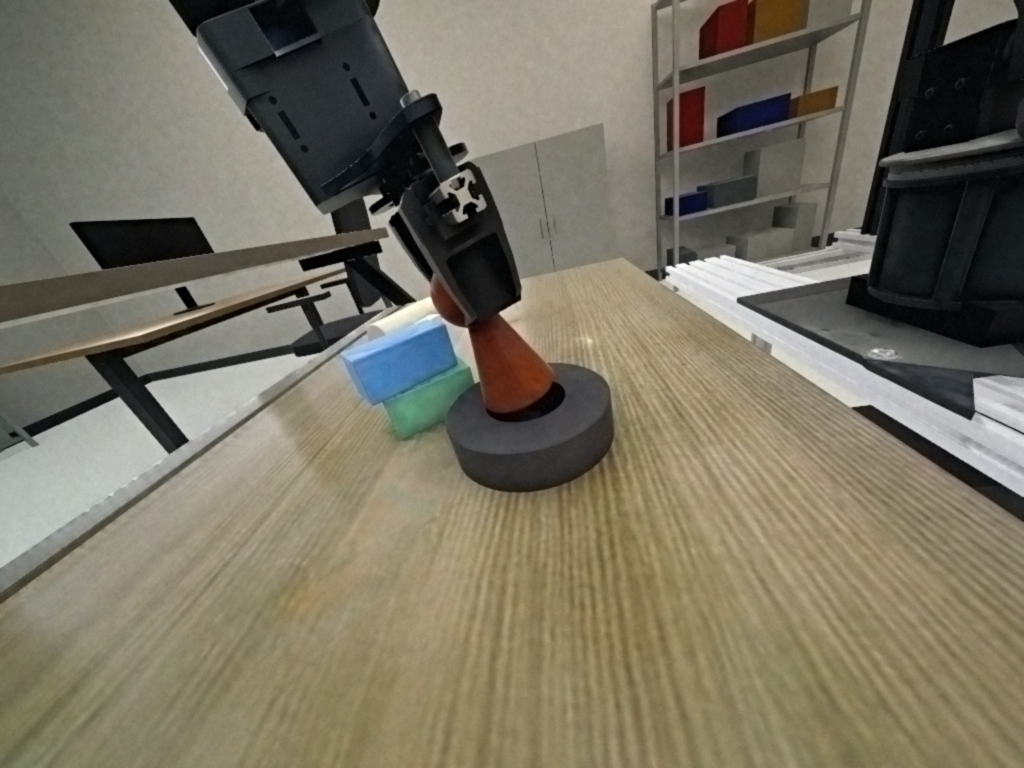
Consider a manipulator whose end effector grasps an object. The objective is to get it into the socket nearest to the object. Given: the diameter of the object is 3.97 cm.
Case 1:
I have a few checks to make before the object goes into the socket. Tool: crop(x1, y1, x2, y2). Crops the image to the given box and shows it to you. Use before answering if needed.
crop(420, 270, 600, 450)
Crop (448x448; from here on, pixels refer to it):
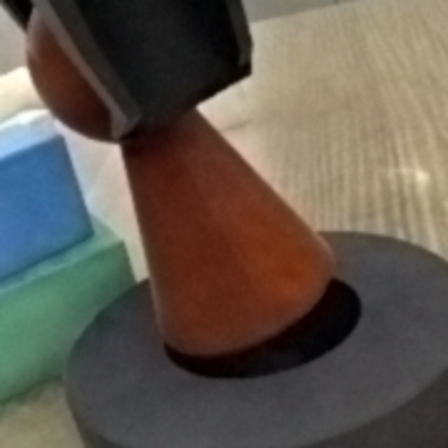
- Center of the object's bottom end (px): (247, 295)
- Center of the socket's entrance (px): (261, 320)
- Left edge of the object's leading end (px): (163, 333)
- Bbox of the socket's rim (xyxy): [163, 271, 361, 378]
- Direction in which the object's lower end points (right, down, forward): [0.42, 0.77, 0.47]
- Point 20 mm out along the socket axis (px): (241, 236)
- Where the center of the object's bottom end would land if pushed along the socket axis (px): (253, 319)
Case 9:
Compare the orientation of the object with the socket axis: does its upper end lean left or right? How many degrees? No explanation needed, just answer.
13° left
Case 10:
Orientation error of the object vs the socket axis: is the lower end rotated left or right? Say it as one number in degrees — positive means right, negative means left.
13
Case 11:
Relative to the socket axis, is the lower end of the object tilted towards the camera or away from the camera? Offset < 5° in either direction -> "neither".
neither
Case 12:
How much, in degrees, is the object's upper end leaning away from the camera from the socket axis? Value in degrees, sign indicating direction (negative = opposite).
-3
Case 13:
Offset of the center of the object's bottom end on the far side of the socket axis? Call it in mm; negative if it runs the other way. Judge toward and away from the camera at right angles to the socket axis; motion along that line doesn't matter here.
1.2
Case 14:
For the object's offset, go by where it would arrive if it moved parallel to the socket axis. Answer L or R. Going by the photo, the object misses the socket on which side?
L
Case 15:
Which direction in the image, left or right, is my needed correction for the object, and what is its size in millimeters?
Right, 1.6 mm
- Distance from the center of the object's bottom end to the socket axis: 2.0 mm
